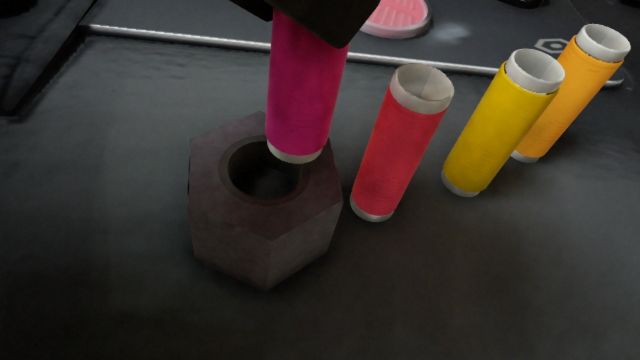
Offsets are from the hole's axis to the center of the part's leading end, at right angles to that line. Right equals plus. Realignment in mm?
-7.7 mm
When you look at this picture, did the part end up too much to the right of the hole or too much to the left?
right
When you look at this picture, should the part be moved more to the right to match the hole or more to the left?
left
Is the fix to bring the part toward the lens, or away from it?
Toward the lens, 10.4 mm.
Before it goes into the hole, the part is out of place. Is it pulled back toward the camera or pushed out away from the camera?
Pushed out
